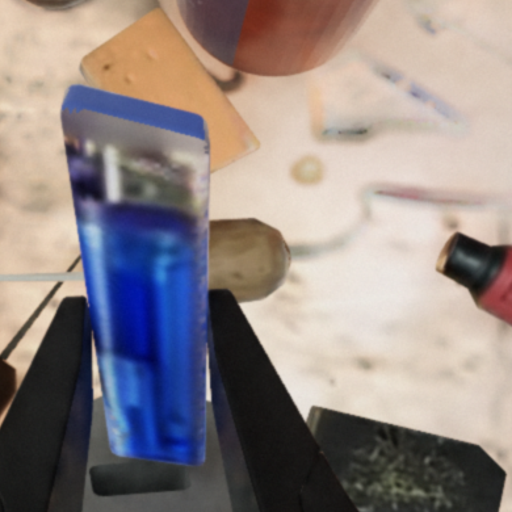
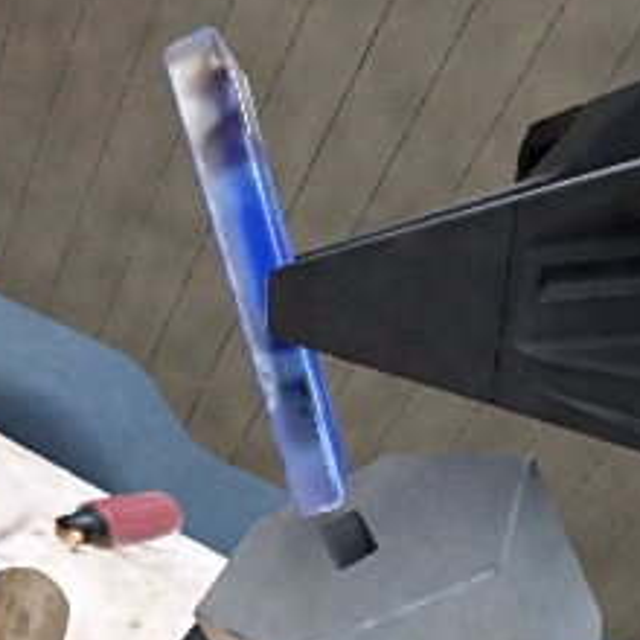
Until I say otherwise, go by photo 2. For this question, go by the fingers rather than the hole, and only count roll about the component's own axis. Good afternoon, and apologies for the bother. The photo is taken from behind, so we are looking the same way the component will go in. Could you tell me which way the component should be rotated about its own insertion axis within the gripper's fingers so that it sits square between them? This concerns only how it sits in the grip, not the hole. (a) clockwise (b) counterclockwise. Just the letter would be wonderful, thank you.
b

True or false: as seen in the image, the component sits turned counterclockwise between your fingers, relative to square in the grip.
False

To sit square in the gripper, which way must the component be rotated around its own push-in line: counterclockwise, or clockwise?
It must be rotated counterclockwise, by 12 degrees.

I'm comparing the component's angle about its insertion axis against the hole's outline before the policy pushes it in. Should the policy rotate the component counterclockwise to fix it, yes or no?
Yes.

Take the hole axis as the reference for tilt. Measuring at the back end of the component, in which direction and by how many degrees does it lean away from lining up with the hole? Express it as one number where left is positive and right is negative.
-12°

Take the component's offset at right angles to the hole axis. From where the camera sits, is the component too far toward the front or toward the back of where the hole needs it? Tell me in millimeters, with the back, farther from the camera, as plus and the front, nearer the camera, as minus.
+4.5 mm
